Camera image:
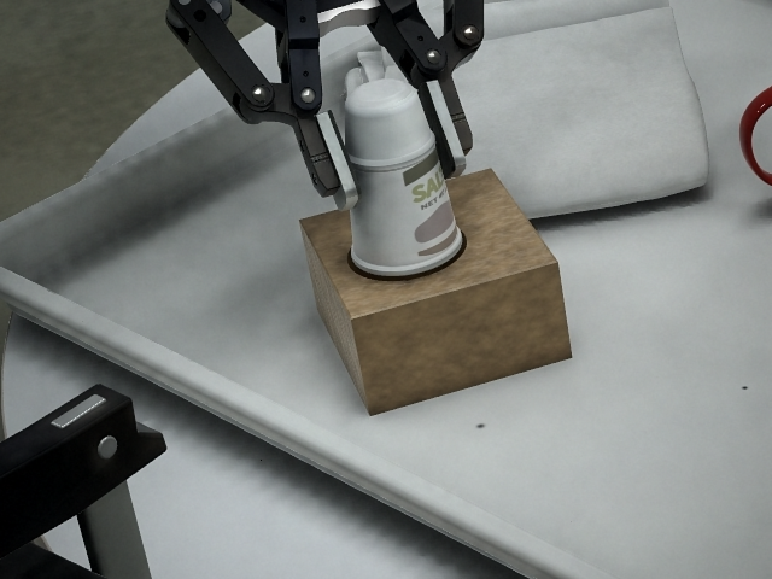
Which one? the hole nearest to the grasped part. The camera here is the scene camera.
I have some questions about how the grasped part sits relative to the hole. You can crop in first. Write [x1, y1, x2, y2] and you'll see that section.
[260, 80, 550, 370]
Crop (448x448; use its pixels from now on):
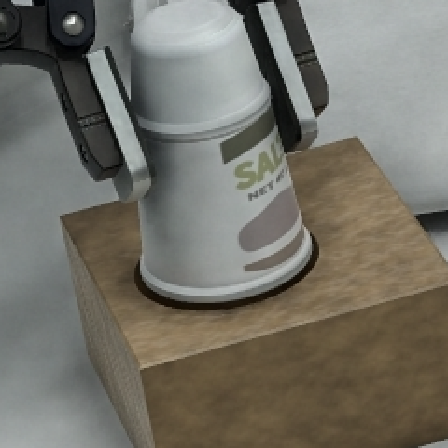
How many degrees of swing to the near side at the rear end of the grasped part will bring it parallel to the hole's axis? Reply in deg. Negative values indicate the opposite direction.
0
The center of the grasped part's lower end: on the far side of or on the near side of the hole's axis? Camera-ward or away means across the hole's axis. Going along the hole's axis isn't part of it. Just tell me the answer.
Near side
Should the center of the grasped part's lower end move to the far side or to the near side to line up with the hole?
Far side
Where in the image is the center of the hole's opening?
(226, 262)
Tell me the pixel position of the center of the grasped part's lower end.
(226, 260)
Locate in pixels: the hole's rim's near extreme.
(234, 307)
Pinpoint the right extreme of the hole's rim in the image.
(318, 245)
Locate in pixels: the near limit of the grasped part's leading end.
(234, 301)
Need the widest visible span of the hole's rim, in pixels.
188 px
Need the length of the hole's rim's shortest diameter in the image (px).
90 px
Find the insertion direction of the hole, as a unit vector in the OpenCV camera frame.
[0.16, 0.85, 0.49]
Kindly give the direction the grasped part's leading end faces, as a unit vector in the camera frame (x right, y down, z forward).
[0.16, 0.86, 0.49]
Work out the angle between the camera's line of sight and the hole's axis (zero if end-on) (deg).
61°
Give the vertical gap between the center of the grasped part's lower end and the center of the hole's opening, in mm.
3 mm
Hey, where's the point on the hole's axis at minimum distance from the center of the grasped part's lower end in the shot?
(224, 252)
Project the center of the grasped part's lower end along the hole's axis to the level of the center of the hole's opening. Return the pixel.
(228, 270)
